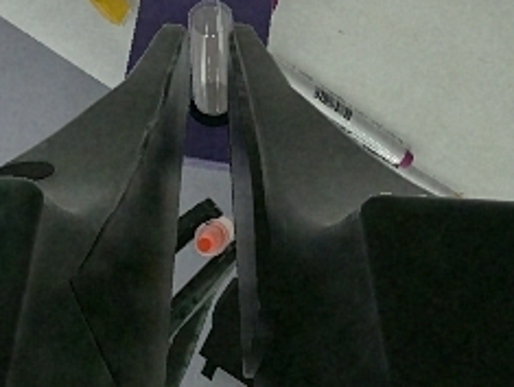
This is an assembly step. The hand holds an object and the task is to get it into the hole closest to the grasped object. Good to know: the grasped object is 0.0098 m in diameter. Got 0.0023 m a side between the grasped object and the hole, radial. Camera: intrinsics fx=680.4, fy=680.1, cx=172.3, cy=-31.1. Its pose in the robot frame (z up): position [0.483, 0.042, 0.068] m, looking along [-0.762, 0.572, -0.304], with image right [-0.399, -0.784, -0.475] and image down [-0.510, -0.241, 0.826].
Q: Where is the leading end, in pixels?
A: (213, 96)
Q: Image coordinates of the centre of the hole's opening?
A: (214, 98)
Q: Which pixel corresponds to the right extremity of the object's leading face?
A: (233, 96)
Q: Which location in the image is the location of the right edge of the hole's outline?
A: (243, 97)
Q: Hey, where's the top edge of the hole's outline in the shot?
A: (213, 69)
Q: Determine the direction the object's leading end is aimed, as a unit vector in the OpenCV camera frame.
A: [0.07, 0.62, 0.78]
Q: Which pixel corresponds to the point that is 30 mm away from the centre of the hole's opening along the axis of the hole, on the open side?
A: (211, 68)
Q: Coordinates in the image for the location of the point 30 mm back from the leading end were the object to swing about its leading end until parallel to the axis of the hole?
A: (211, 66)
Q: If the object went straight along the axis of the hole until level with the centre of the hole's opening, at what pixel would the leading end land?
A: (213, 98)
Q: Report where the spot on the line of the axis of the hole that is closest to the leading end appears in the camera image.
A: (213, 96)
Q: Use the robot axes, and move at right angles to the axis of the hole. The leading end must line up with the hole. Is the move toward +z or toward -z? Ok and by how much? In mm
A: 0.0 mm
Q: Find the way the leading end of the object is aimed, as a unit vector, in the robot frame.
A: [-0.94, 0.24, 0.24]
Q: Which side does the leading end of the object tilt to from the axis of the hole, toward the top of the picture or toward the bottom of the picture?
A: down
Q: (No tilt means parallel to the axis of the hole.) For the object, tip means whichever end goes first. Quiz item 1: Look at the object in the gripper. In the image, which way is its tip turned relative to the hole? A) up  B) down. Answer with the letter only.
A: B
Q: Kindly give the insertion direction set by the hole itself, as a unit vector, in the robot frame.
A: [-0.93, 0.38, 0.00]
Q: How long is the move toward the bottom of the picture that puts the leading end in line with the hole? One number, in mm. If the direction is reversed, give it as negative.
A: 0.0
